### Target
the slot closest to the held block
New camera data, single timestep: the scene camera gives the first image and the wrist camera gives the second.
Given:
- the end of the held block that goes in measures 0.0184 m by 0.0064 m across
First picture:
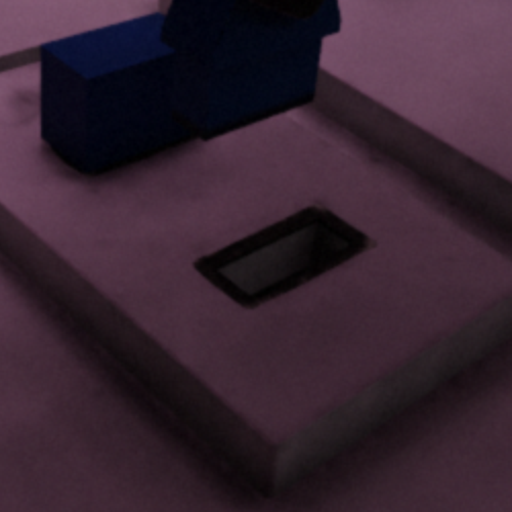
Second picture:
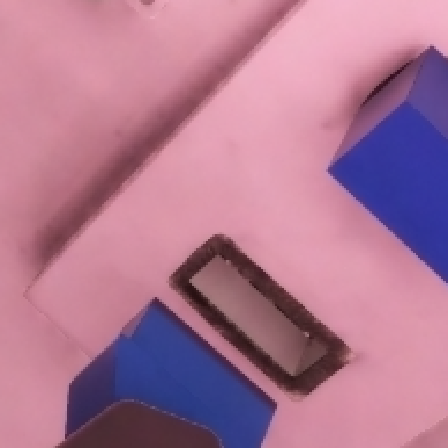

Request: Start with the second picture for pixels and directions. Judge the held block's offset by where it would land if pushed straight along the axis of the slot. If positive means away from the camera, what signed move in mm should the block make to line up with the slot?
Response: +6.6 mm

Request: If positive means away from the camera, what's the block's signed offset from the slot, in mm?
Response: -6.6 mm

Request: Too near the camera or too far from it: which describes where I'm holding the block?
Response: Too near the camera.

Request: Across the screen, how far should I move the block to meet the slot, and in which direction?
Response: 3.3 mm to the right

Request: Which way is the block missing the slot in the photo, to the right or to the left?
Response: It's missing it to the left.

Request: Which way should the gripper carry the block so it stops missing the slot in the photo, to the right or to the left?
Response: It should carry it to the right.
